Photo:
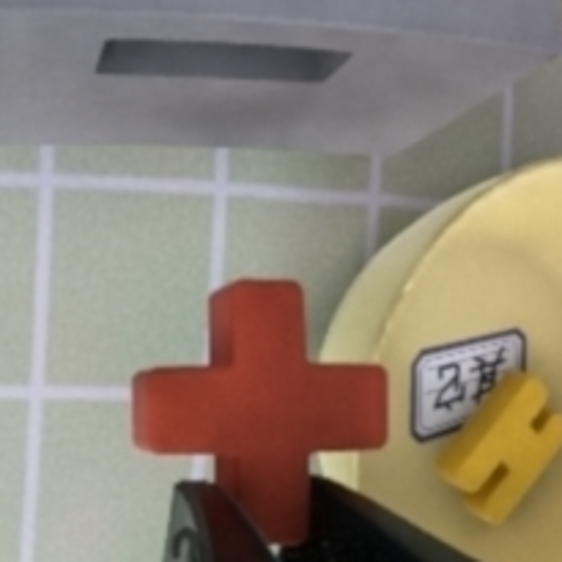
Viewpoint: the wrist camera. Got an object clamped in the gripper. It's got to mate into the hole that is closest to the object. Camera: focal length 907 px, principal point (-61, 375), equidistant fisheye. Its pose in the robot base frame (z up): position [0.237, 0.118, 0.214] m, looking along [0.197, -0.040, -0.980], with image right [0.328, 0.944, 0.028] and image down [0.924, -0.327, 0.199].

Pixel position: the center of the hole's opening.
(223, 61)
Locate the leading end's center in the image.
(253, 283)
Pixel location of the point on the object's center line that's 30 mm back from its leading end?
(259, 516)
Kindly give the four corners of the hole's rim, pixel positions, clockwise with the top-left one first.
(105, 38), (357, 51), (322, 84), (93, 74)
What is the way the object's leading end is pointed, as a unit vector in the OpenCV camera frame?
[-0.02, -1.00, 0.04]
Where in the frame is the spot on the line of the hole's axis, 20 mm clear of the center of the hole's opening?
(233, 216)
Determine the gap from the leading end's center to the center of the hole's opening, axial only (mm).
27.1 mm
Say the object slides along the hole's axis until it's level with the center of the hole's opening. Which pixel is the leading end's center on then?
(241, 84)
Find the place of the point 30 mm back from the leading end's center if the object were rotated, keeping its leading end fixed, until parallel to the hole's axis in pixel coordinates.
(254, 515)
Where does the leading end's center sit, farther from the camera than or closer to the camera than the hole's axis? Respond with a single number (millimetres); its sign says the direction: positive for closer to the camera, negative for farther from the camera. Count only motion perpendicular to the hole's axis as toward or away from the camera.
-9.5
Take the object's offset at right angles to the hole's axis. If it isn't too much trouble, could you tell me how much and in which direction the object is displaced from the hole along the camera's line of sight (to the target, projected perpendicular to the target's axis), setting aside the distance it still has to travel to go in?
9.5 mm away from the camera
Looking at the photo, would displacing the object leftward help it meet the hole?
Yes
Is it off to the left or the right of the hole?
right
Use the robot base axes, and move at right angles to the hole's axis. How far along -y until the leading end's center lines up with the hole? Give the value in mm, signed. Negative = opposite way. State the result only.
4.5
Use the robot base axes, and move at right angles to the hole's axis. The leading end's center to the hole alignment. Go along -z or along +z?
+z
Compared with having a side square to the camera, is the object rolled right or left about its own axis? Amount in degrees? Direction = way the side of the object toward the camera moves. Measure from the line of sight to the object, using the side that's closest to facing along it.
right, 18.7°
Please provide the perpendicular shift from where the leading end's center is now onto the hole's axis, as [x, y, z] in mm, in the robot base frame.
[-3.5, -4.5, 7.9]
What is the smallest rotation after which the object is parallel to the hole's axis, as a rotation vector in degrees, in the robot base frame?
[1, 1, -1]
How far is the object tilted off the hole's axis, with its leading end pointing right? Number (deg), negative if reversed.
-1.2
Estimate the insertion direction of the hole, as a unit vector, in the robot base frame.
[-0.92, 0.32, -0.22]
